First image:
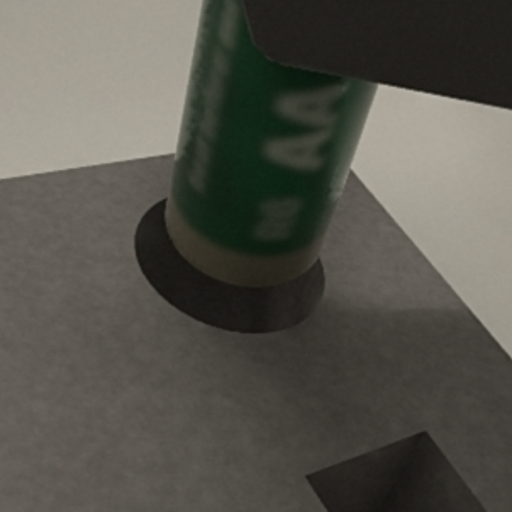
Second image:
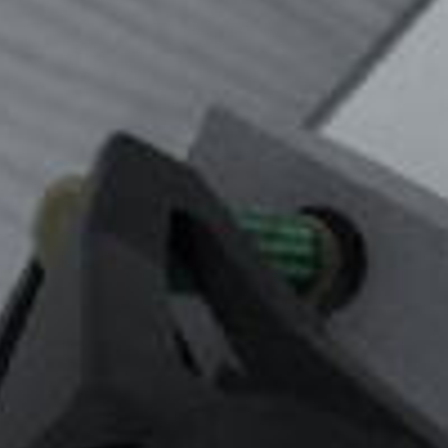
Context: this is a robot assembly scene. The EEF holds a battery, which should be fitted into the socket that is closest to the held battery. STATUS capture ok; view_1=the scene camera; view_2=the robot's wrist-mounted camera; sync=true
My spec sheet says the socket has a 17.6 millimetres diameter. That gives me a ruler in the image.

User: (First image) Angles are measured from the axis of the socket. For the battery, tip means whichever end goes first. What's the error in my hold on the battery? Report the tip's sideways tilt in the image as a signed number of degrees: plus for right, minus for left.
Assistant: 4.4°
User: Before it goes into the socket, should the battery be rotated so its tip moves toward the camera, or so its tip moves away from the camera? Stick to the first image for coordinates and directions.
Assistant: It should be rotated so its tip moves toward the camera.
